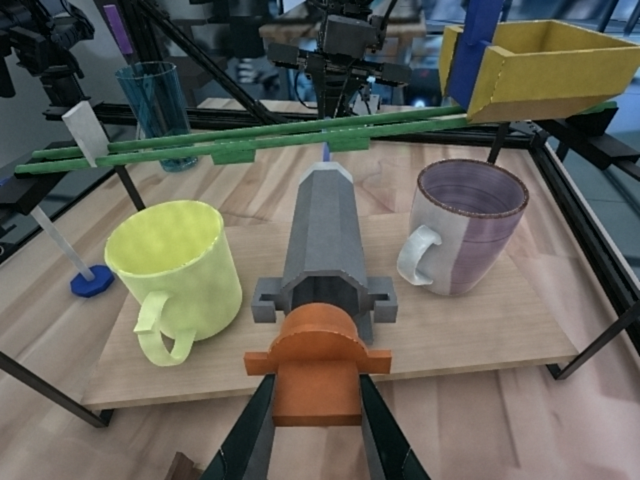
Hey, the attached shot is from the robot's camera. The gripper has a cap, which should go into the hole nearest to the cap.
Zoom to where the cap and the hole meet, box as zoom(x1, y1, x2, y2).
zoom(200, 230, 440, 470)
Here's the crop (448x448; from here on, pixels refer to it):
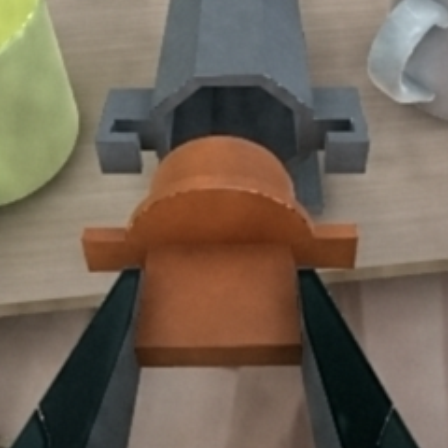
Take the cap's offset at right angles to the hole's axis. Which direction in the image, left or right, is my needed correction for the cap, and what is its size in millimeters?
Right, 2.9 mm
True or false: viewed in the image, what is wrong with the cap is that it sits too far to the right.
False
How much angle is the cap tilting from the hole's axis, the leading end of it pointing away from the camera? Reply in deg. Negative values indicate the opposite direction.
4
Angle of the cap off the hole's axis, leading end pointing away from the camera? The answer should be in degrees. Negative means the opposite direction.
4
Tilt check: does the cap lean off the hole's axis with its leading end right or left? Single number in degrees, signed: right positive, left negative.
-1
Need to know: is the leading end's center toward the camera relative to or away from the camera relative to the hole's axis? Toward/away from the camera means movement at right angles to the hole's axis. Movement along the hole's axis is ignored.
toward
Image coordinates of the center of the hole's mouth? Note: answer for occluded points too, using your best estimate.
(232, 135)
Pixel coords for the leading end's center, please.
(220, 185)
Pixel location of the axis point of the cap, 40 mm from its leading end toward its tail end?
(219, 328)
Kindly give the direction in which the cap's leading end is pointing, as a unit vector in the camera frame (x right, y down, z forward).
[0.01, -0.52, 0.86]
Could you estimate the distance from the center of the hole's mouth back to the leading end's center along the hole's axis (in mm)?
20.7 mm
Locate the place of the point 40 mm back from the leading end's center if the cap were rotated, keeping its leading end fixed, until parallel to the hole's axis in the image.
(215, 335)
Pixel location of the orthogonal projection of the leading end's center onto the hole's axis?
(231, 191)
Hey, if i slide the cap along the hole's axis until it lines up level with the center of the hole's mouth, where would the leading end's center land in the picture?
(222, 129)
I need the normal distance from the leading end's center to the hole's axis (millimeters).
3.9 mm
